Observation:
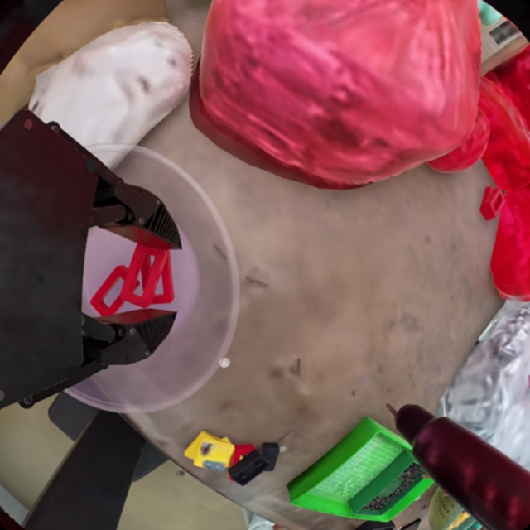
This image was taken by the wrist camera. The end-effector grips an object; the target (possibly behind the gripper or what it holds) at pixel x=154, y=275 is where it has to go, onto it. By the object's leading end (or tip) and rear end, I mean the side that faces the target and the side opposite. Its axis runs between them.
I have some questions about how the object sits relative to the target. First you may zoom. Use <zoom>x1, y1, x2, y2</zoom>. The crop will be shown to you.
<zoom>90, 210, 200, 320</zoom>
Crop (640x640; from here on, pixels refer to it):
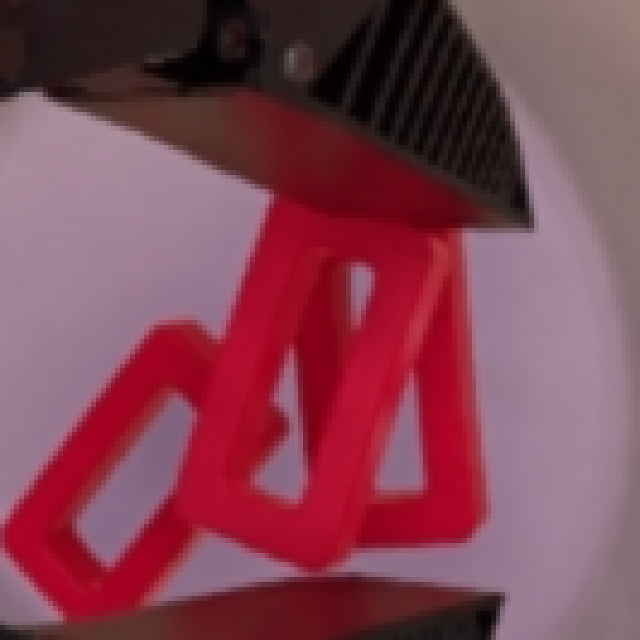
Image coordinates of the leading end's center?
(321, 381)
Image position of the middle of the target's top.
(375, 383)
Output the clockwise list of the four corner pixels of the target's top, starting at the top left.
(279, 219), (446, 203), (478, 546), (313, 555)
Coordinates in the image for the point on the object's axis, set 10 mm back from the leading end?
(298, 377)
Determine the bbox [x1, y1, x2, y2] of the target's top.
[279, 203, 478, 555]
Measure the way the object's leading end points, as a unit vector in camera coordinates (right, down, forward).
[-0.17, 0.08, 0.98]
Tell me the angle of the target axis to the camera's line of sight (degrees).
17
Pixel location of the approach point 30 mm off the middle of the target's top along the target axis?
(306, 410)
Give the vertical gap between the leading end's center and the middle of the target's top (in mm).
3.6
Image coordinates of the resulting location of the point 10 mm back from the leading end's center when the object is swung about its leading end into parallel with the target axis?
(297, 389)
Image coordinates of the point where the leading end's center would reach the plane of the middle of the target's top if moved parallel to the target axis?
(329, 378)
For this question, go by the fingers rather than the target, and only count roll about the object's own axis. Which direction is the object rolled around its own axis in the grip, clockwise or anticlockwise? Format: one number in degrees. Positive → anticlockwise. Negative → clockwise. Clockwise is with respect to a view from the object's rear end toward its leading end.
-15
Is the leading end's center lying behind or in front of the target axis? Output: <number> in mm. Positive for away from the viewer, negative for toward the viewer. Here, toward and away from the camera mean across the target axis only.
6.3
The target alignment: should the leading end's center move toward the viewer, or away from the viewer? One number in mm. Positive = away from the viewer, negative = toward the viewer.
-6.3
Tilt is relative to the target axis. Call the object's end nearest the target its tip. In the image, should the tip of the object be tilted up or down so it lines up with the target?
up
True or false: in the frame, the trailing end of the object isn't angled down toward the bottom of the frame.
True
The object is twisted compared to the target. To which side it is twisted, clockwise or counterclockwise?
Clockwise
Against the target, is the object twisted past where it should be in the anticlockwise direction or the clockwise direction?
clockwise
